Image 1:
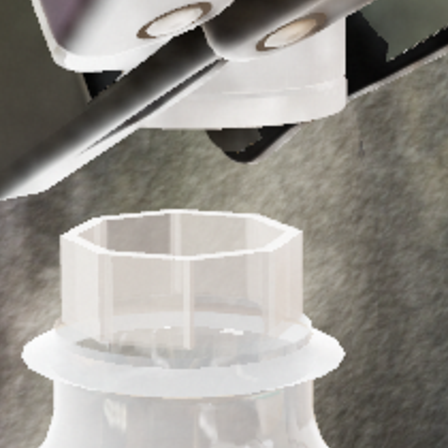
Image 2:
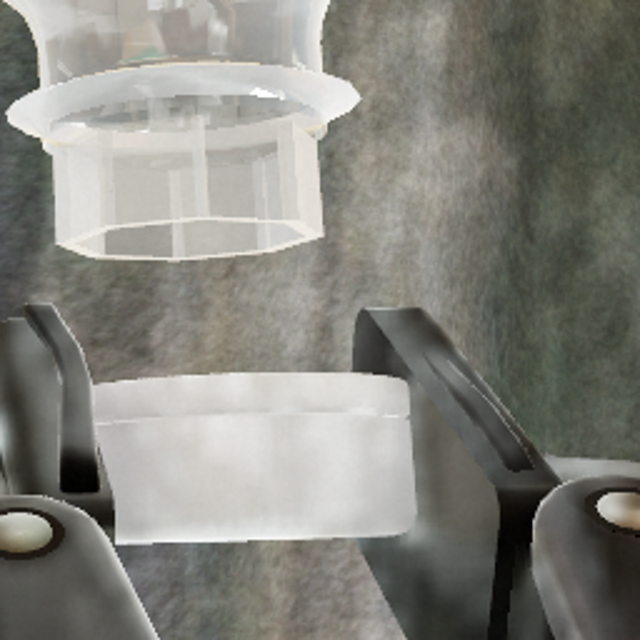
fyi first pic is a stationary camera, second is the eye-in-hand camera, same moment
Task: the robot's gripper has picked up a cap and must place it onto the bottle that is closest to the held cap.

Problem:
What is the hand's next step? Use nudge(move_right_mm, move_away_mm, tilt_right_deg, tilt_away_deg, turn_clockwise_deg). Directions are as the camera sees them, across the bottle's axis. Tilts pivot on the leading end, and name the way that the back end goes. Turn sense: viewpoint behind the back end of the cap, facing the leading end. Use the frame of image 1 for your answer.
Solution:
nudge(-1.3, 4.4, 0, -1, 0)
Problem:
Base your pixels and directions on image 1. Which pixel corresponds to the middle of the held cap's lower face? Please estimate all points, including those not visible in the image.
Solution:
[193, 105]
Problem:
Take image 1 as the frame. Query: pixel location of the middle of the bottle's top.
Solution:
[180, 233]
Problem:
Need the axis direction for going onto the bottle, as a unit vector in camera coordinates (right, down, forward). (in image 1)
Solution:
[0.01, 0.99, 0.12]
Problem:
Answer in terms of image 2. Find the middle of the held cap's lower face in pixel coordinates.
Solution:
[234, 388]
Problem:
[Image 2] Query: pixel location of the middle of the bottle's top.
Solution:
[191, 240]
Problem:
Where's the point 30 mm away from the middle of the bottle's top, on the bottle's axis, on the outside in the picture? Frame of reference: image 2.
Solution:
[212, 597]
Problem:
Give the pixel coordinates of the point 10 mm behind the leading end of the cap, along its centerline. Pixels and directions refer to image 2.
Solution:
[240, 511]
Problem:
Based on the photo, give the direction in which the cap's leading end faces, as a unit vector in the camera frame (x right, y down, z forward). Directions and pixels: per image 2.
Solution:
[-0.03, -0.96, 0.27]
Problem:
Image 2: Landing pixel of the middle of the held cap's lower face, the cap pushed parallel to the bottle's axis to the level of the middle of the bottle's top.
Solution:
[224, 231]
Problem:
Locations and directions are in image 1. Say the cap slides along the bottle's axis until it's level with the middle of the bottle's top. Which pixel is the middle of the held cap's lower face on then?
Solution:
[194, 243]
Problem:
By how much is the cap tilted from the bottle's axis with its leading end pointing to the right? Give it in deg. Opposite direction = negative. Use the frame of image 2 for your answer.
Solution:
+1
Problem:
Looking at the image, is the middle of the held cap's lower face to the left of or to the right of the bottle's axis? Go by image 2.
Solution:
Right
